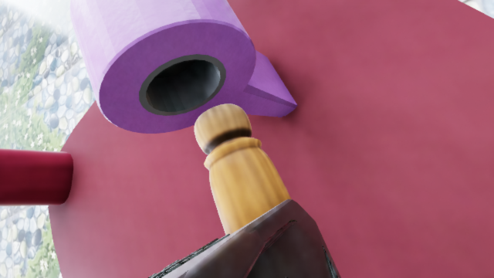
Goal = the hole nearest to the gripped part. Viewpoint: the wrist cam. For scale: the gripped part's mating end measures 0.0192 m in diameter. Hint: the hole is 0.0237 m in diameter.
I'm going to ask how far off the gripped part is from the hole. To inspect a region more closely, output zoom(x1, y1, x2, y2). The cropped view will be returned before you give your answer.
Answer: zoom(70, 10, 290, 230)
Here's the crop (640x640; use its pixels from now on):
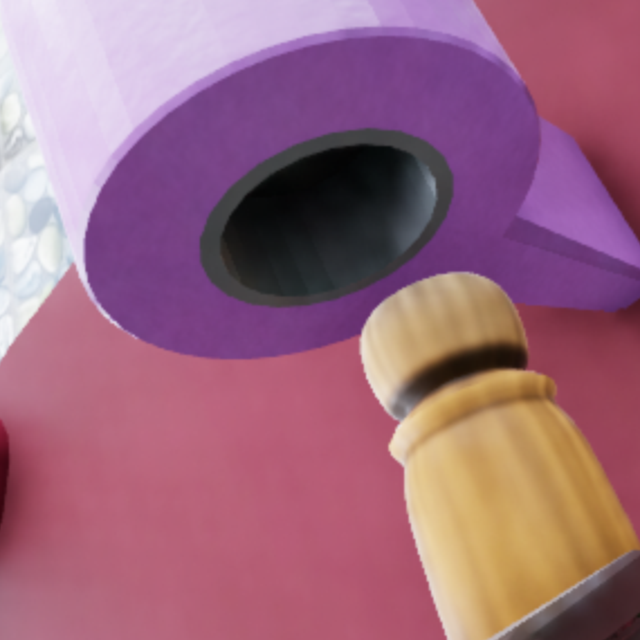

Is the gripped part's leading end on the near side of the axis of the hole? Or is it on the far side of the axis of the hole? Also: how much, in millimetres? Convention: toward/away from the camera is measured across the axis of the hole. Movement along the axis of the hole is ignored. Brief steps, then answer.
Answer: Leading end at [428, 309], hole at [333, 227]
Gap along the axis ≈ 8.2 mm
Pushed straight in, it lands at [400, 254]
Its miss has a component of 52.9 px to the far side
Scale that way ≈ 5.05 px/mm
Offset = 52.9 / 5.05 = 10.5 mm
So: Far side, 10.5 mm

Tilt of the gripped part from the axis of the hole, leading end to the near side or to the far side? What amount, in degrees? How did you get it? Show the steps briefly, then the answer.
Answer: Leading end at [428, 309]
30 mm back along its center line: [528, 552]
If it were straight, that would be at [545, 544]
The difference has a component of 0.6 px to the far side
At about 1.86 px/mm, that's 0.6 / 1.86 = 0.3 mm
Its back end leans asin(0.3 / 30) = 1° that way, so its leading end points to the near side
So: Near side, 1°

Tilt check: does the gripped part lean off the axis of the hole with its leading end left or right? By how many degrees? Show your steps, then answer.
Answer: Leading end at [428, 309]
30 mm back along its center line: [528, 552]
If it were straight, that would be at [545, 544]
The difference has a component of 18.8 px left
At about 9.83 px/mm, that's 18.8 / 9.83 = 1.9 mm
Its back end leans asin(1.9 / 30) = 4° that way, so its leading end points right
So: Right, 4°

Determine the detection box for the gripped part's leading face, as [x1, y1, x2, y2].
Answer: [356, 265, 497, 349]

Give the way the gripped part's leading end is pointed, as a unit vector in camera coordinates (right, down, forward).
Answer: [-0.38, -0.85, 0.36]

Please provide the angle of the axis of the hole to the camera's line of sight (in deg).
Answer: 55°
